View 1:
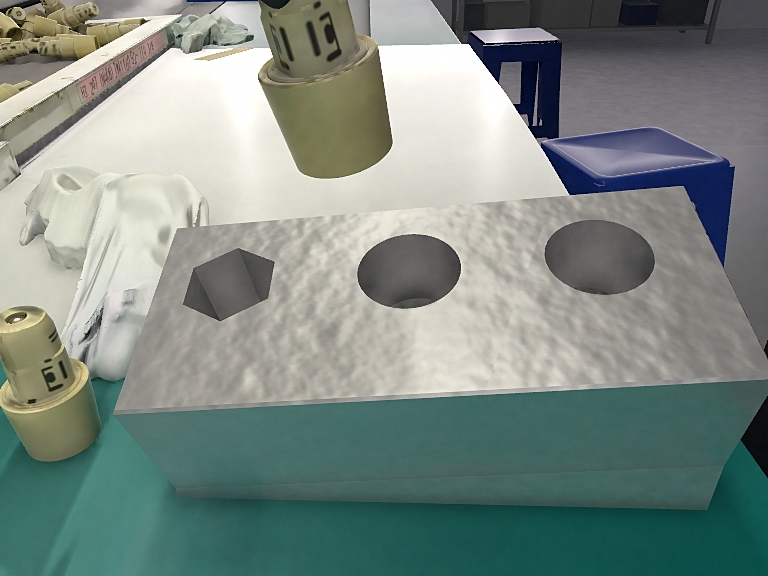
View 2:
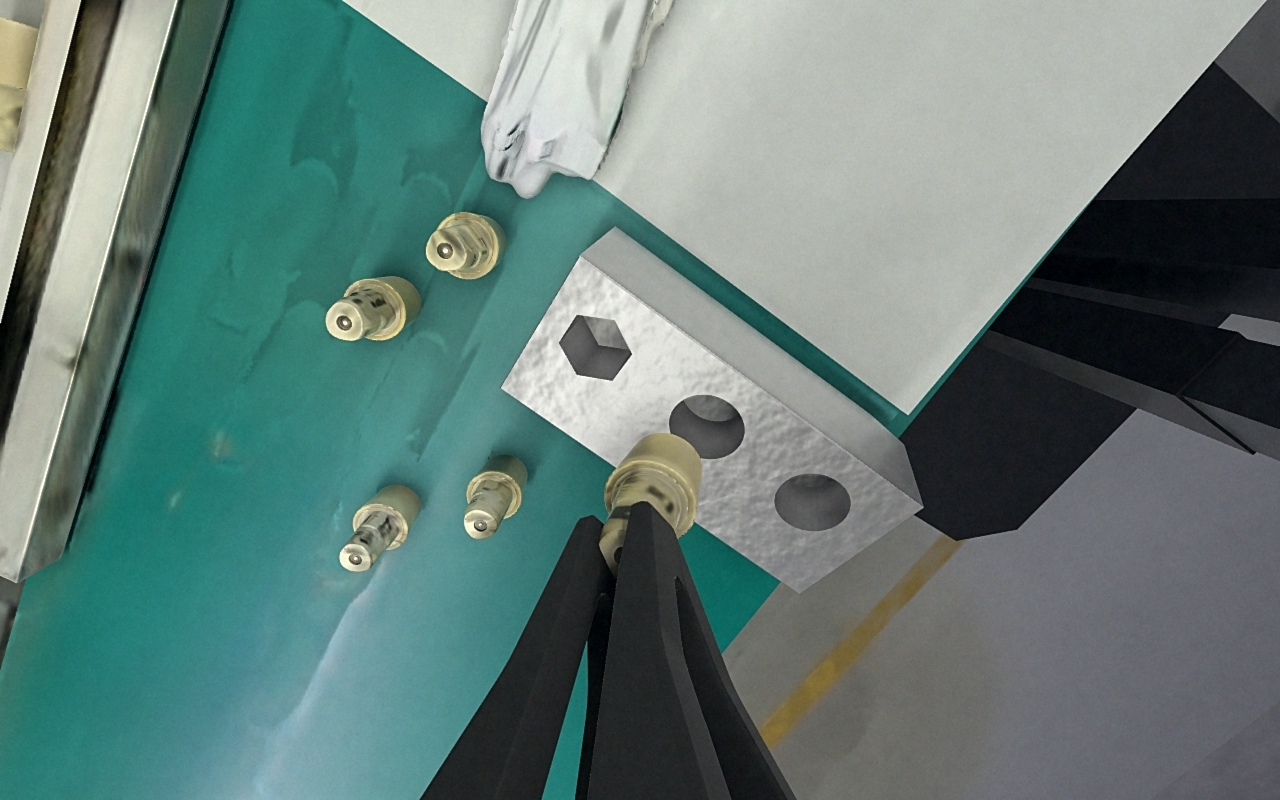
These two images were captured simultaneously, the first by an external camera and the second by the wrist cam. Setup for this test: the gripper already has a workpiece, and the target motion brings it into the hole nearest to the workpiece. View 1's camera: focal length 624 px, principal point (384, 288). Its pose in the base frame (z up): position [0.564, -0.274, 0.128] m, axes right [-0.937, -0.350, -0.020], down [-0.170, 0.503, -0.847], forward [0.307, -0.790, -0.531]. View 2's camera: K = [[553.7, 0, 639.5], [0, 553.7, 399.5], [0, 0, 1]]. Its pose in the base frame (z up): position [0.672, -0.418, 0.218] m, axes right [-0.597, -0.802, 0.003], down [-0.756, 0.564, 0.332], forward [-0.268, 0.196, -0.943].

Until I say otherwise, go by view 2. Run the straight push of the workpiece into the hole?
Not yet. Tilt the workpiece's back end 3 degrees right and 8 degrees away from the camera, pivoting on its leading end. Move the workpiece 8.3 mm right and 5.8 mm away from the camera. Then push it straight in.
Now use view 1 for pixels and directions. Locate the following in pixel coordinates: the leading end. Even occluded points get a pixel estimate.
(344, 152)
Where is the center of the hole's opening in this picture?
(408, 269)
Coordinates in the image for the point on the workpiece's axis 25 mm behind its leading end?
(308, 28)
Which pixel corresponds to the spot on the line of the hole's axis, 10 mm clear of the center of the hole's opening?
(404, 238)
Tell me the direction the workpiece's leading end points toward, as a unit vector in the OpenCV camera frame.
[0.22, 0.74, 0.64]
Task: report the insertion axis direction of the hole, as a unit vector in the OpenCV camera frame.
[0.12, 0.67, 0.74]
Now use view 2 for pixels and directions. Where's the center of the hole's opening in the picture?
(706, 427)
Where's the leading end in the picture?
(665, 466)
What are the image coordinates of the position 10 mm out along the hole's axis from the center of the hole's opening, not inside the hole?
(702, 445)
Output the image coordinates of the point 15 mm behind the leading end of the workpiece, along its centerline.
(653, 494)
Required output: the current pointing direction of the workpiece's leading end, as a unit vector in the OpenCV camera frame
[0.24, -0.34, 0.91]
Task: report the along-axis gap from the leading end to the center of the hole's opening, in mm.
32.9 mm
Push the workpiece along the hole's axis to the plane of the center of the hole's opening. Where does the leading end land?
(685, 405)
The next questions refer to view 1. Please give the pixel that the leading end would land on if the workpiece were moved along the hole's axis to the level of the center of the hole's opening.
(367, 265)
